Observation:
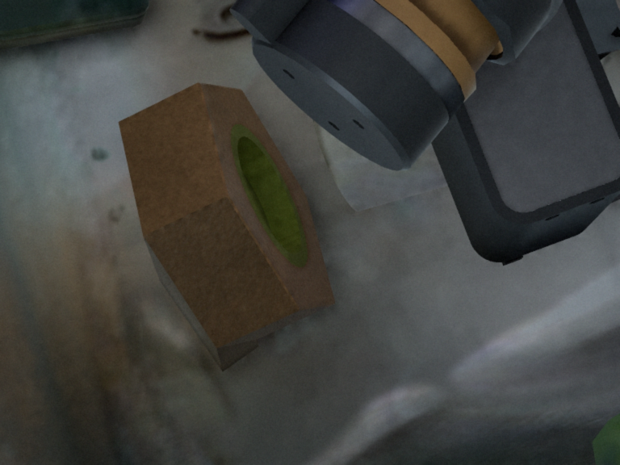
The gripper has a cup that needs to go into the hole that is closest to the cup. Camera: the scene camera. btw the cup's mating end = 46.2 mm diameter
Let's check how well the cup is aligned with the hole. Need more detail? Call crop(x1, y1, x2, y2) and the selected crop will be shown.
crop(170, 30, 450, 310)
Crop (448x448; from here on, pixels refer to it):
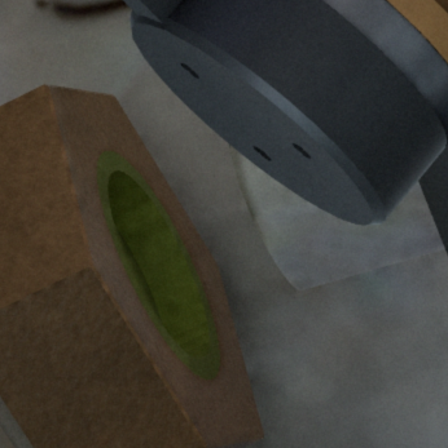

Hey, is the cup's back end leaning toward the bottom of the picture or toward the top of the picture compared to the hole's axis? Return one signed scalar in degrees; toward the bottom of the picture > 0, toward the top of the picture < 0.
2.4

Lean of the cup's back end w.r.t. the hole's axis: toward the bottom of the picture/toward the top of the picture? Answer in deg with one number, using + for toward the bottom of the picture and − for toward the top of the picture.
2.4

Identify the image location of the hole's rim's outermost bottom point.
(204, 358)

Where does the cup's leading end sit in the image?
(266, 207)

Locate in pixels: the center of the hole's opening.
(159, 264)

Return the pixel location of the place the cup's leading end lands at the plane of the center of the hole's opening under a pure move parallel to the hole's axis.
(159, 258)

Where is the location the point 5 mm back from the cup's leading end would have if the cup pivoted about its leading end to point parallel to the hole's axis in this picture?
(284, 199)

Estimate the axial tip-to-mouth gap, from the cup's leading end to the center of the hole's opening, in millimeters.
29.5 mm

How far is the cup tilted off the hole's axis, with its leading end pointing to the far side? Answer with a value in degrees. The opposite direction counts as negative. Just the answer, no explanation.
-1.8

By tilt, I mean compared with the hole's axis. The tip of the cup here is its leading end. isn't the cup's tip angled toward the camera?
yes

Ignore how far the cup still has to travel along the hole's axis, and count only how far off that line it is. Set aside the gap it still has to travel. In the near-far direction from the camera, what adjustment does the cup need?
Move it nearer the camera.

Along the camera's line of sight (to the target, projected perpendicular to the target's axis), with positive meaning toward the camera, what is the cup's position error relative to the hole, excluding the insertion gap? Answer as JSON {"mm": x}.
{"mm": -2.8}

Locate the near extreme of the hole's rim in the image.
(134, 276)

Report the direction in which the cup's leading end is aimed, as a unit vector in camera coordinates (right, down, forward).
[-0.90, 0.38, 0.21]

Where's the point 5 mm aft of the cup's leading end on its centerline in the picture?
(284, 199)
